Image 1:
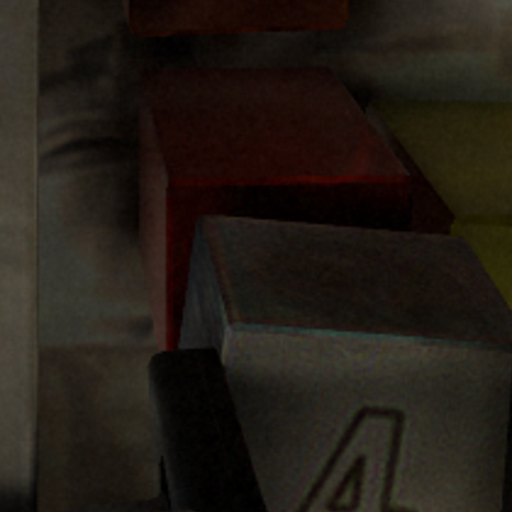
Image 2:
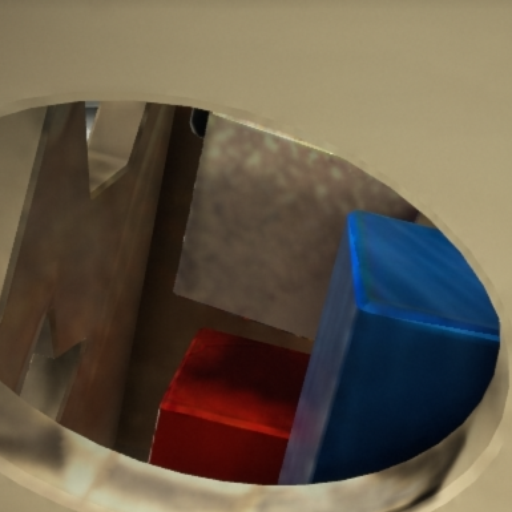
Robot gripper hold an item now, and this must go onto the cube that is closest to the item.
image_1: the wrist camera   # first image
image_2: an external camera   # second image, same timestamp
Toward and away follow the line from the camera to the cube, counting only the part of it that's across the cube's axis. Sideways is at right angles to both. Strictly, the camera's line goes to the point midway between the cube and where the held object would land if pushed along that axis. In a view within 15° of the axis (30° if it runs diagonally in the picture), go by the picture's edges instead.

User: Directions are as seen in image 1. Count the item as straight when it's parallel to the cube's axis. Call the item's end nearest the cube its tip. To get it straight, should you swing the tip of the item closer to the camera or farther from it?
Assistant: farther

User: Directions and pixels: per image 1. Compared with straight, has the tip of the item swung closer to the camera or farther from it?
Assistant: closer

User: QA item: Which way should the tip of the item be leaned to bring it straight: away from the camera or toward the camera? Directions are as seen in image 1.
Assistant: The tip should be leaned 3.9° away from the camera.

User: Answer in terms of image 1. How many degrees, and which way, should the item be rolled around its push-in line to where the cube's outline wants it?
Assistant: 6.8° counterclockwise.

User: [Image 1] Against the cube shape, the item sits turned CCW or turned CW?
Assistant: CW

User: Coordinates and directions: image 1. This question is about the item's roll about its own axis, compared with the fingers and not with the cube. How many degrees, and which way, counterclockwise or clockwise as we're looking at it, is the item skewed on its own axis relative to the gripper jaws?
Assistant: 7.6 degrees clockwise

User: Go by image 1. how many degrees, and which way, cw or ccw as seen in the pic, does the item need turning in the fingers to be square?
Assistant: 7.6° ccw

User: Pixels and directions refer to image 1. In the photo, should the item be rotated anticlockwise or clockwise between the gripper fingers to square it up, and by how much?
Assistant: It should be rotated 7.6° anticlockwise between the fingers.
